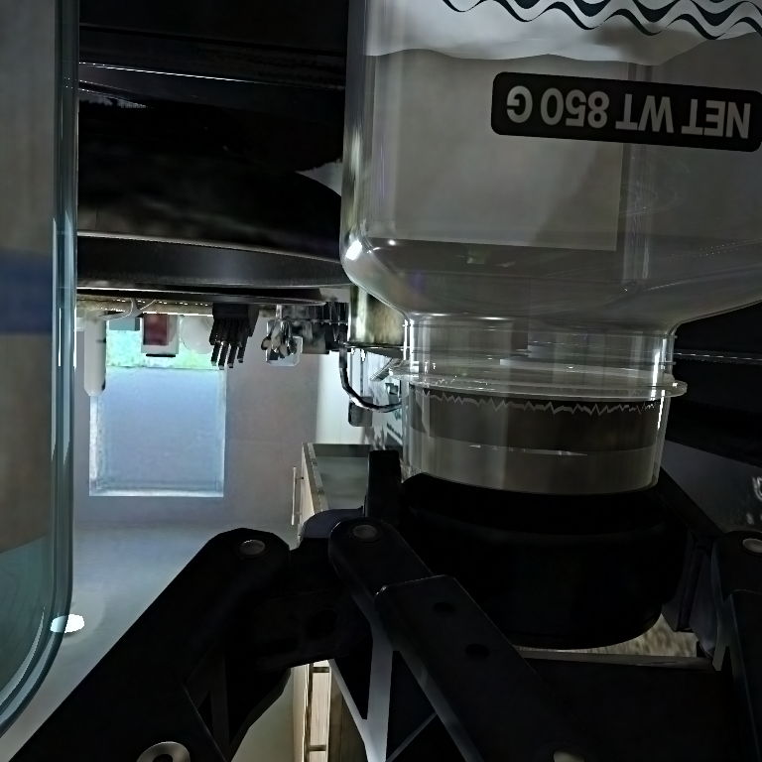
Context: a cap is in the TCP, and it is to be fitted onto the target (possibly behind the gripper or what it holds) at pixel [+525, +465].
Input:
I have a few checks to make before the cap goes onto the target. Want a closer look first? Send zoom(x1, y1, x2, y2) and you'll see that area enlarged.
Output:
zoom(190, 292, 660, 762)
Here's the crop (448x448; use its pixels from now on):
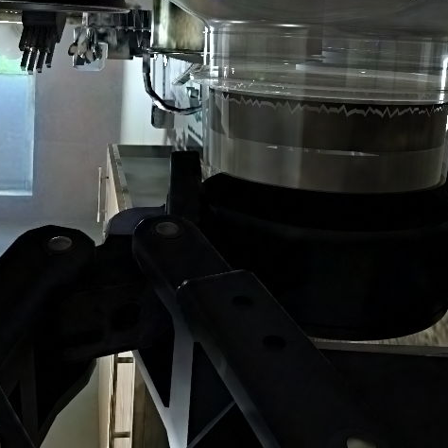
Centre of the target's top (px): [320, 165]
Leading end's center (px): [322, 193]
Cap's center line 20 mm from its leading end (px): [317, 281]
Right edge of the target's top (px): [445, 176]
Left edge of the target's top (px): [204, 155]
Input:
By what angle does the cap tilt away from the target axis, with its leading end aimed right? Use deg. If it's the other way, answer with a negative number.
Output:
0.0
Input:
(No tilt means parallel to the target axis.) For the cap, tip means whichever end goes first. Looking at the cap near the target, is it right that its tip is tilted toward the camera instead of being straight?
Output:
Yes
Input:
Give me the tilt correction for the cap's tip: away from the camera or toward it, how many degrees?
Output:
Away from the camera, 1.5°
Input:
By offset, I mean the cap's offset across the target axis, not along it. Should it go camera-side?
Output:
Yes.
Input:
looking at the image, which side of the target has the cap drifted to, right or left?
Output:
right
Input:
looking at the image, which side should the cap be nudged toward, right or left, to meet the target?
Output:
left
